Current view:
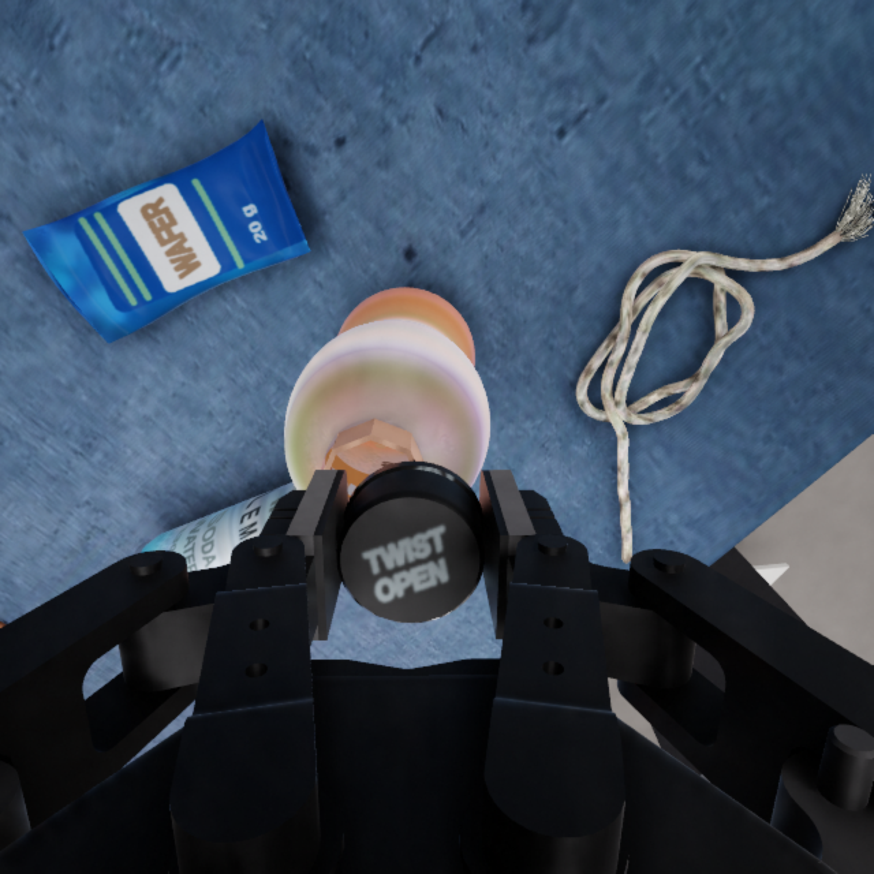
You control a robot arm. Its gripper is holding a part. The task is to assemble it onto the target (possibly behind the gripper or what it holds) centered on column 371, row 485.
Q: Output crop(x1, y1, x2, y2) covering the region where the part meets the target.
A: crop(330, 370, 620, 660)
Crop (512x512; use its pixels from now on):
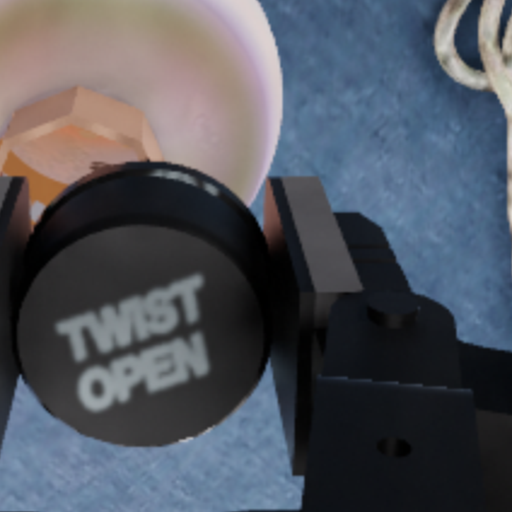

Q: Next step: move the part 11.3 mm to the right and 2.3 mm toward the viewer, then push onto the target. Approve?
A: Not yet. That move goes the wrong way. Move the part 11.3 mm to the left and 2.3 mm toward the viewer. Then push it straight on.
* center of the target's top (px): (73,204)
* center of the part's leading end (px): (147,278)
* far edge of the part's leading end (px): (133,387)
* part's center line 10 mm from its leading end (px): (146,313)
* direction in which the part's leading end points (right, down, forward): [-0.02, -0.30, 0.95]
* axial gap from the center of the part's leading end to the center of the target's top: 16.2 mm
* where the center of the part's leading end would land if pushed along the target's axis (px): (149,227)
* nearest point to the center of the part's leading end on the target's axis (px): (63,252)
